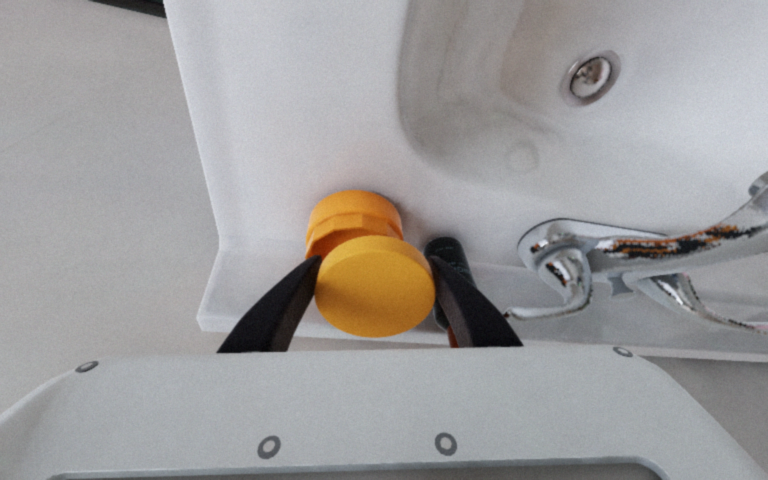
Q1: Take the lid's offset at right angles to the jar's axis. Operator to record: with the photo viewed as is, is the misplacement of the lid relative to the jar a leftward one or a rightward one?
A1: Rightward
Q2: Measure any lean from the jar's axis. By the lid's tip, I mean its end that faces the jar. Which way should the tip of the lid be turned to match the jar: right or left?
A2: Left
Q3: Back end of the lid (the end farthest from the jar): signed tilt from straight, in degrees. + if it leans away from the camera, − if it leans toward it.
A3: -11°
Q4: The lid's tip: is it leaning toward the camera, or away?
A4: away
